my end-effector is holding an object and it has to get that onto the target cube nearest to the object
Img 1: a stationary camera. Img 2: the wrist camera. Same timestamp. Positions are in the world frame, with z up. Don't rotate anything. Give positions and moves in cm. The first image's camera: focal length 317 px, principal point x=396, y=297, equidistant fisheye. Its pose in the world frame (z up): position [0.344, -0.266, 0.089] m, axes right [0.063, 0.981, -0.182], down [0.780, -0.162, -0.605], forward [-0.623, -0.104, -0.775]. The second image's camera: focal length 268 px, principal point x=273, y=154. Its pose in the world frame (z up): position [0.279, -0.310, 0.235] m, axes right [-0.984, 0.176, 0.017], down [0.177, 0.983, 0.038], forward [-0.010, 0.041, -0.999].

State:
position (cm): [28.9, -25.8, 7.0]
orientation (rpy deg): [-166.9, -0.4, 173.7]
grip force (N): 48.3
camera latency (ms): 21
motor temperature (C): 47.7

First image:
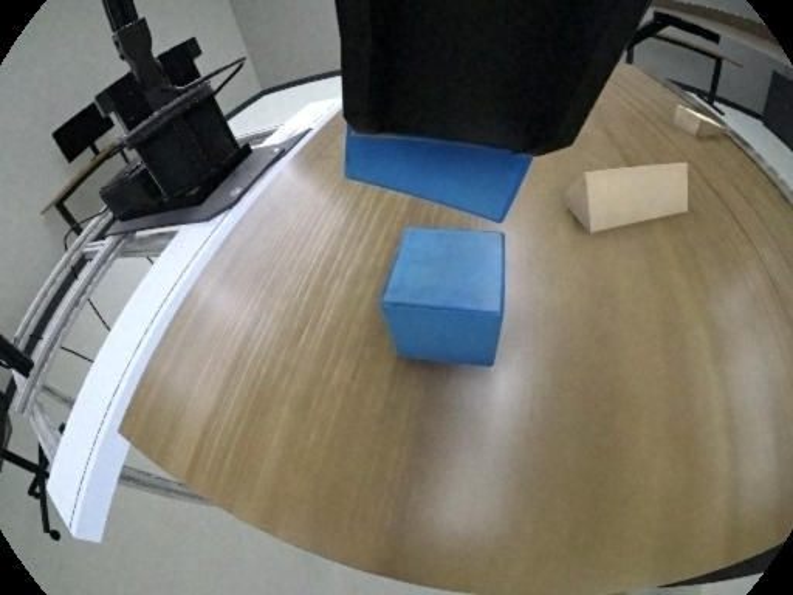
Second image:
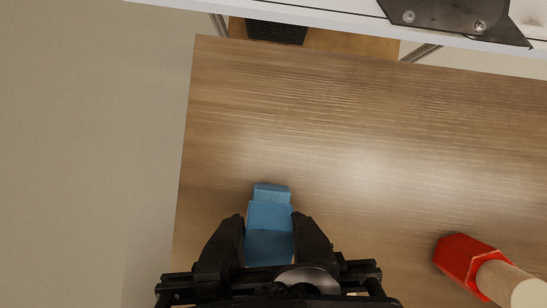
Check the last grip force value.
48.3 N

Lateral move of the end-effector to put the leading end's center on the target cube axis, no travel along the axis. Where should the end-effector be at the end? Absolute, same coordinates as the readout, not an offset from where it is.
[28.8, -25.7, 7.0]
